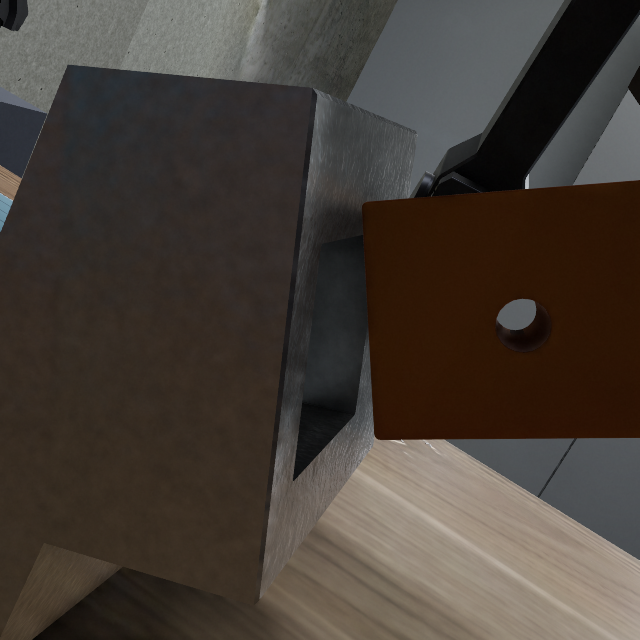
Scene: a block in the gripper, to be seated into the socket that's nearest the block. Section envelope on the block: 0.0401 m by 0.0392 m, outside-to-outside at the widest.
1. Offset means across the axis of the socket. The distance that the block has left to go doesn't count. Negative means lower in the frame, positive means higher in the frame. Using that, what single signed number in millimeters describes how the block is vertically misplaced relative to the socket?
+6.9 mm
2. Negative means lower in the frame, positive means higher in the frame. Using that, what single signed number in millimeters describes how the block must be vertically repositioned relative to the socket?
-6.9 mm
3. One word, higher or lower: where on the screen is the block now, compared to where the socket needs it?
higher
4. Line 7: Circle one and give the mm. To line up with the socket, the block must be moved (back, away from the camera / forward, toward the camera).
Forward, toward the camera, 2.5 mm
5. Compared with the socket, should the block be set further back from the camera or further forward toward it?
Further forward
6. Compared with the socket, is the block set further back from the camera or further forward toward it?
Further back
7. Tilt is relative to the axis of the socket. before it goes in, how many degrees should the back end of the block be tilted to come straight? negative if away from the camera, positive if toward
+3°
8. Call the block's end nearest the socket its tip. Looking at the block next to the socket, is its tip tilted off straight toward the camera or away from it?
Its tip is tilted off toward the camera.
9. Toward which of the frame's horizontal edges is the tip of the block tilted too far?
Toward the bottom edge
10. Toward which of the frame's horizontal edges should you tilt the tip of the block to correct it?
Toward the top edge
